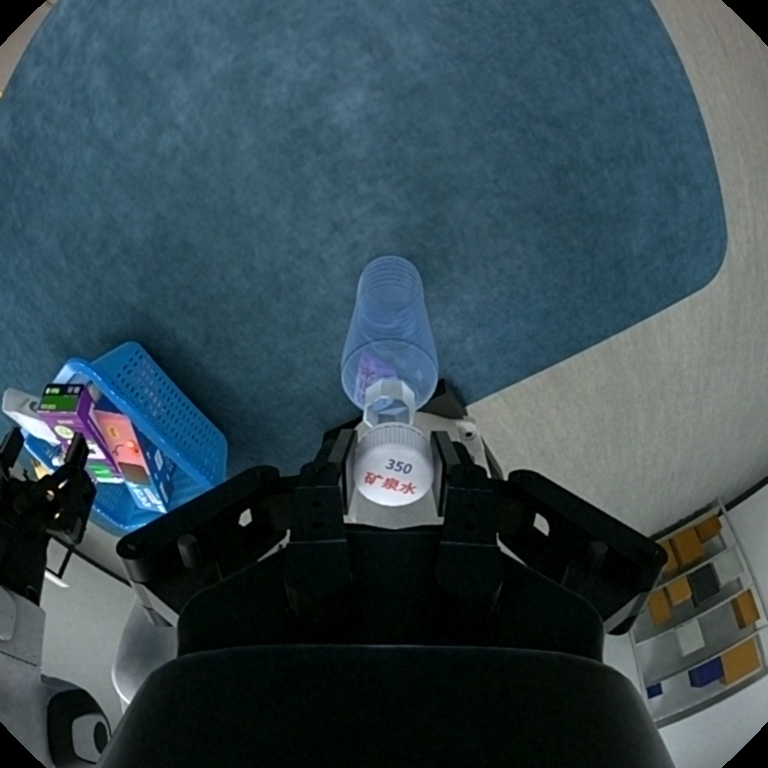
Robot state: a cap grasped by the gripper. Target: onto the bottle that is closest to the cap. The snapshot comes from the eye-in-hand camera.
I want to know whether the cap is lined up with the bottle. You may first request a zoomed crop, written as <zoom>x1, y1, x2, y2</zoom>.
<zoom>280, 360, 480, 560</zoom>
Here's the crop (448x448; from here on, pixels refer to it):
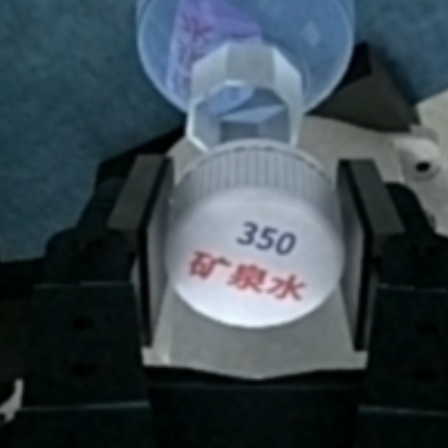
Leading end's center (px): [254, 210]
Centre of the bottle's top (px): [244, 124]
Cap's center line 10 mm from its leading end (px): [254, 241]
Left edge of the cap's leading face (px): [170, 208]
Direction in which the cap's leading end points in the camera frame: [0.03, -0.42, 0.91]
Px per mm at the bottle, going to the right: 4.4
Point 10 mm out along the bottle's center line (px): [243, 156]
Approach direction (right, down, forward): [0.02, -0.62, 0.78]
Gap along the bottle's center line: 30 mm
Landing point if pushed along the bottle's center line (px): [254, 107]
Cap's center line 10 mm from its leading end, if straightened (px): [254, 250]

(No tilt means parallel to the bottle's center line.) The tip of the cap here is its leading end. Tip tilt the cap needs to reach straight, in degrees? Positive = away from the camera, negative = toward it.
-13.8°

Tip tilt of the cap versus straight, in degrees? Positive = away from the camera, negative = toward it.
+13.8°

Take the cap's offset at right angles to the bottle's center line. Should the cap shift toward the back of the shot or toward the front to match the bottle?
Toward the back

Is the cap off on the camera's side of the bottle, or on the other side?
the camera's side
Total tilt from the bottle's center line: 13.8 deg
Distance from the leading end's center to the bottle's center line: 6 mm
